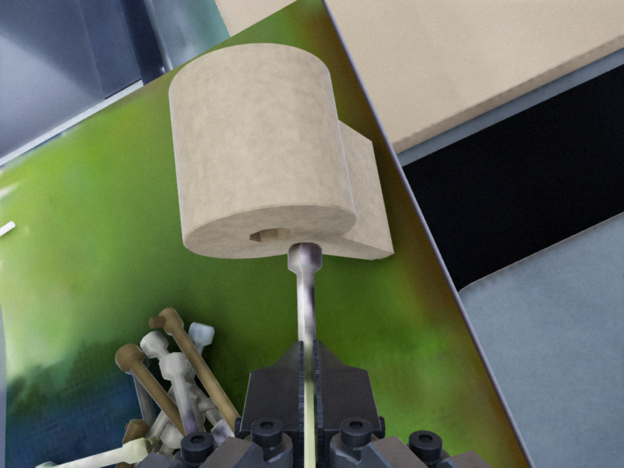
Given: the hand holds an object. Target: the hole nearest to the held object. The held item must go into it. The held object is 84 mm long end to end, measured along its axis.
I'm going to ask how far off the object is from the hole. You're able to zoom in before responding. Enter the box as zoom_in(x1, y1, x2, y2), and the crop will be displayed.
zoom_in(200, 150, 400, 350)
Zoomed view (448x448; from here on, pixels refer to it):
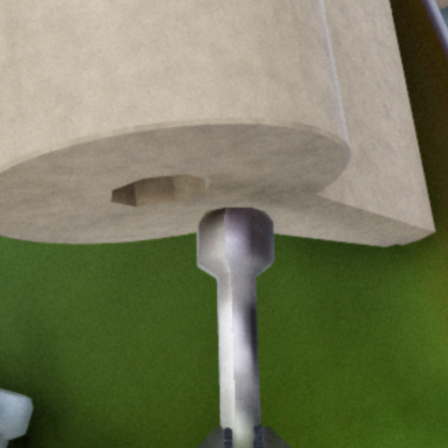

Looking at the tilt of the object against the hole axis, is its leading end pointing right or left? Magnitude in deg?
Right, 7°

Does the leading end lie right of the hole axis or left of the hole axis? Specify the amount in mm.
Right, 9.9 mm

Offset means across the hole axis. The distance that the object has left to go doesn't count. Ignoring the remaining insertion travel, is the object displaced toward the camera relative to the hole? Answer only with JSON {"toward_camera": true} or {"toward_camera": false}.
{"toward_camera": true}

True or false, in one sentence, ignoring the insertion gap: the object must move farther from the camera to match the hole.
True, it must move farther from the camera.
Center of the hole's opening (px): (160, 191)
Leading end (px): (234, 214)
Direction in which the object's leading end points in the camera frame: [-0.03, -0.96, 0.27]
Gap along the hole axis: 5.6 mm
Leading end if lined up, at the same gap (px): (165, 228)
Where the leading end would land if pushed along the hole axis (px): (228, 177)
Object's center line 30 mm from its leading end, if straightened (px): (267, 427)
